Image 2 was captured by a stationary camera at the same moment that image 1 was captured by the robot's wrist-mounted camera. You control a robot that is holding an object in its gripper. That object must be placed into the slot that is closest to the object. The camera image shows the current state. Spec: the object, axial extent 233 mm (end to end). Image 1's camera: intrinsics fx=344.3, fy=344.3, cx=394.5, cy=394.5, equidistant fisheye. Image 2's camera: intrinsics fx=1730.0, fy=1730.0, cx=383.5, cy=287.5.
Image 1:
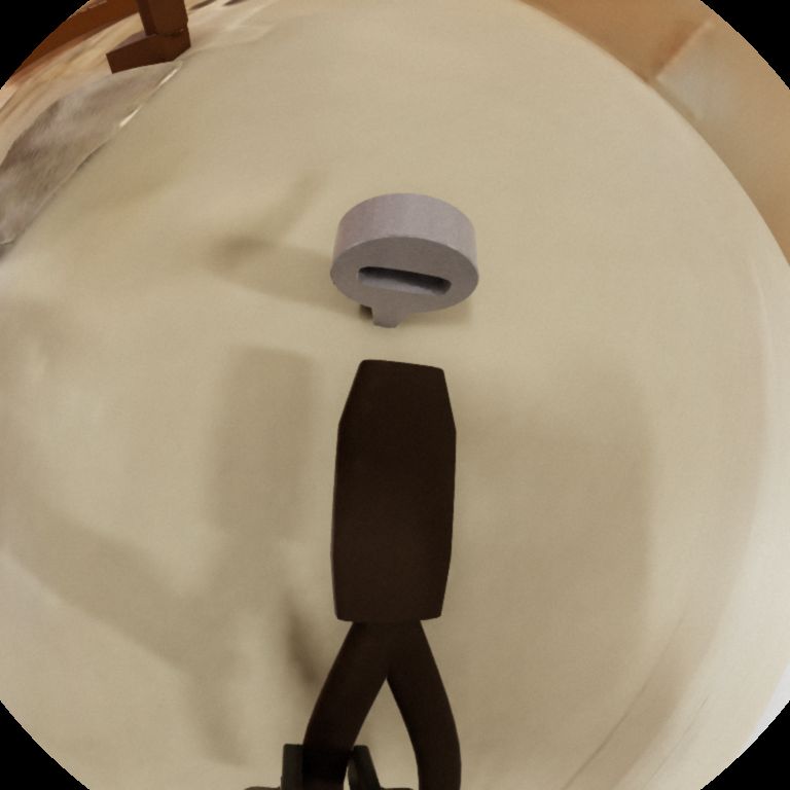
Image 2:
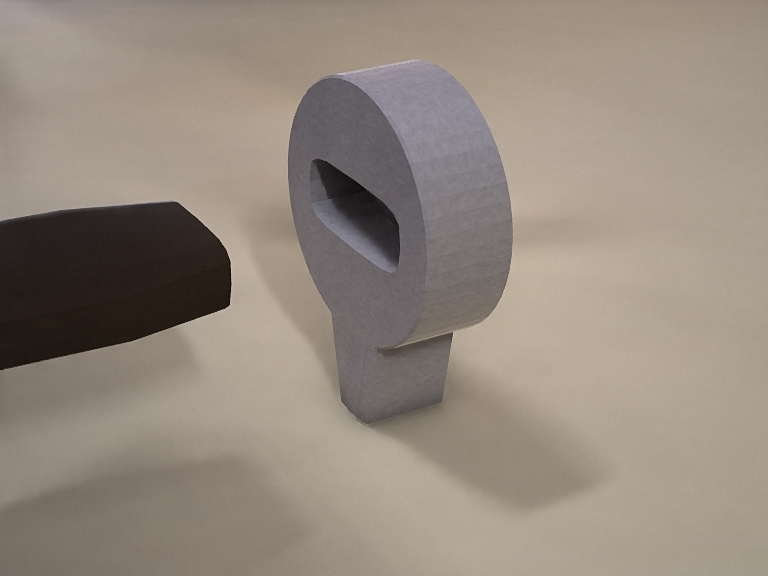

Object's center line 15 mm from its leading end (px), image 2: (125, 268)
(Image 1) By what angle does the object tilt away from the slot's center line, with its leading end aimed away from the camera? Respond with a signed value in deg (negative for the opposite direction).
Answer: +1
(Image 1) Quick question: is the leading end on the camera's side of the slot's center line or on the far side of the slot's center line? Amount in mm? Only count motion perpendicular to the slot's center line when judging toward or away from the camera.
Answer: 1 mm to the far side
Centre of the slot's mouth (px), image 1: (404, 281)
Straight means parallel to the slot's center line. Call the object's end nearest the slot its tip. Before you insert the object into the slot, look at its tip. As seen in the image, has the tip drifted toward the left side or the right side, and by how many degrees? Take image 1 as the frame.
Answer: The left side, 2 degrees
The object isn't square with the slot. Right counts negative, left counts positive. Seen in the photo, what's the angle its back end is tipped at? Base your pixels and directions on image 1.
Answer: -2°
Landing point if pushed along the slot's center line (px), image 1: (404, 282)
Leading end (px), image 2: (199, 252)
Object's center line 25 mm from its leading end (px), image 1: (399, 443)
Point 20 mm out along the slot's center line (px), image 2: (261, 235)
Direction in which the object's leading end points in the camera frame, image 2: [0.84, -0.20, 0.50]
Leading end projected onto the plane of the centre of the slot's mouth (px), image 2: (353, 217)
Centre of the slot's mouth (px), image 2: (353, 214)
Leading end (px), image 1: (400, 368)
